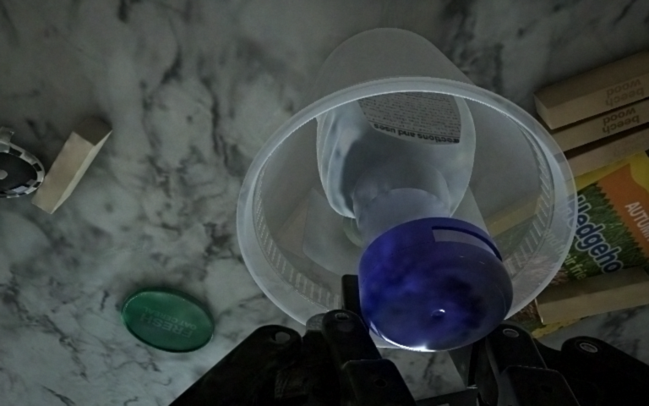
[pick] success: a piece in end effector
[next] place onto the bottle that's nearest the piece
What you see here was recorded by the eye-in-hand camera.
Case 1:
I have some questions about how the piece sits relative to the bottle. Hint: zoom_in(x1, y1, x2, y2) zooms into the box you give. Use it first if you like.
zoom_in(310, 160, 520, 370)
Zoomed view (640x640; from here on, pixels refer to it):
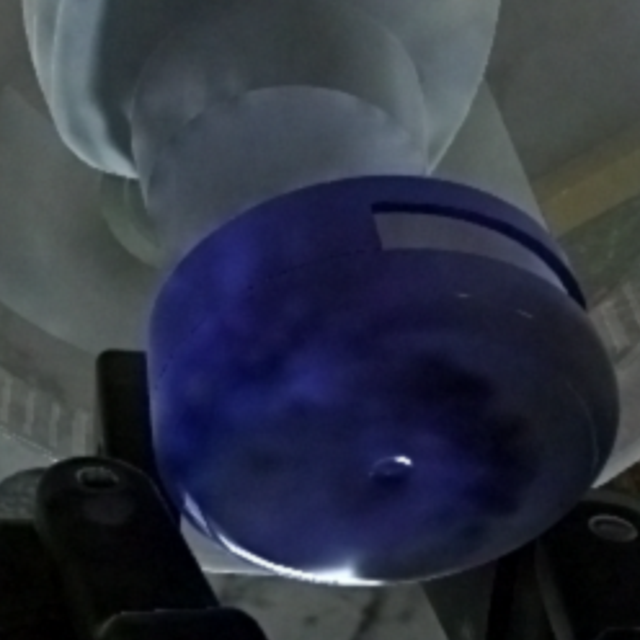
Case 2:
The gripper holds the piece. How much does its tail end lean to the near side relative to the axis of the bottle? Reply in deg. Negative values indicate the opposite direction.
-4
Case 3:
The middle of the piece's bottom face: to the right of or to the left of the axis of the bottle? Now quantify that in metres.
0.005 m right
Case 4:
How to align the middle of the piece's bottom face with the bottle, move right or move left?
left
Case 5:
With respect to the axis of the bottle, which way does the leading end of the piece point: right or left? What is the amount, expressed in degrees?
2° left
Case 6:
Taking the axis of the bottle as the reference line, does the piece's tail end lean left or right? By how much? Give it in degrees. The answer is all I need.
2° right
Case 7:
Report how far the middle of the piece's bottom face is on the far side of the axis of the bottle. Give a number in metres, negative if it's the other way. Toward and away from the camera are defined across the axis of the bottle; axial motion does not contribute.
0.000
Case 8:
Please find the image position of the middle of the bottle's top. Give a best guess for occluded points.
[285, 202]
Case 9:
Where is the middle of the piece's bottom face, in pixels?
[358, 336]
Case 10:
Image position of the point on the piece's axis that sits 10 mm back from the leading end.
[378, 419]
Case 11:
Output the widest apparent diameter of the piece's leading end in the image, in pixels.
435
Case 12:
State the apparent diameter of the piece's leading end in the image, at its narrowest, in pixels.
292
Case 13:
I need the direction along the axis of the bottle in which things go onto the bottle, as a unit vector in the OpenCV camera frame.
[0.07, -0.56, 0.82]
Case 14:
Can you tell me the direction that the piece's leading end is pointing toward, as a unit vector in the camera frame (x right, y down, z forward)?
[0.01, -0.61, 0.79]
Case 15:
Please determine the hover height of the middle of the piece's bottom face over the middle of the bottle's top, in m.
0.022
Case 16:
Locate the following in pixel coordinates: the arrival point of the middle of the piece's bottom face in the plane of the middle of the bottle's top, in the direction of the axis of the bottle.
[331, 194]
